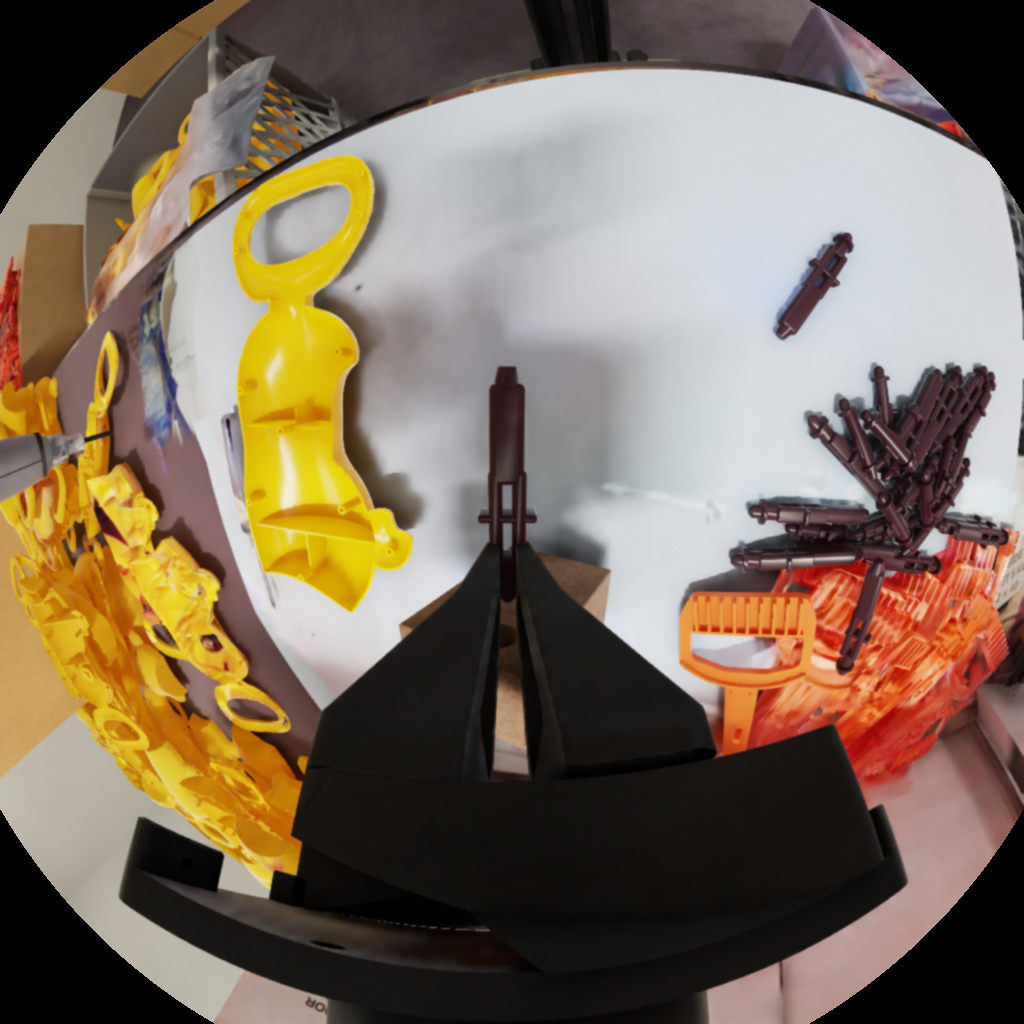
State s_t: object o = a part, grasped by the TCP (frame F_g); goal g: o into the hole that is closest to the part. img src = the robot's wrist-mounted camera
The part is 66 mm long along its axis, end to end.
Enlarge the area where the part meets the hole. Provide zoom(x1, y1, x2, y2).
zoom(360, 440, 600, 680)
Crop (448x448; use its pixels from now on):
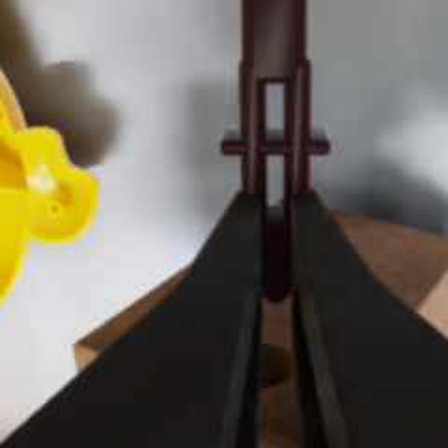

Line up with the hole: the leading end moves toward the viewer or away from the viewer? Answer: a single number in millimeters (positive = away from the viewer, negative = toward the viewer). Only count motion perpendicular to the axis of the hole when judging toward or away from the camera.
2.8

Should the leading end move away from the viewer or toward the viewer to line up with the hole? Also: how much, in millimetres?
2.8 mm away

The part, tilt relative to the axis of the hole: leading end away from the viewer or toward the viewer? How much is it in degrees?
0 degrees

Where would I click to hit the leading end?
(276, 300)

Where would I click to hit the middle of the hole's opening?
(258, 365)

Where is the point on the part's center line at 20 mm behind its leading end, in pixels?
(275, 185)

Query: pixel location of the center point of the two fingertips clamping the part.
(276, 217)

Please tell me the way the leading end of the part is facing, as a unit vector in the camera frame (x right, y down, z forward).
[0.00, 0.94, 0.35]

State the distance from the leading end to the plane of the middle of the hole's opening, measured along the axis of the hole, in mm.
15.1

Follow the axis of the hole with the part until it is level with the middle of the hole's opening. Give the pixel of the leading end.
(275, 374)
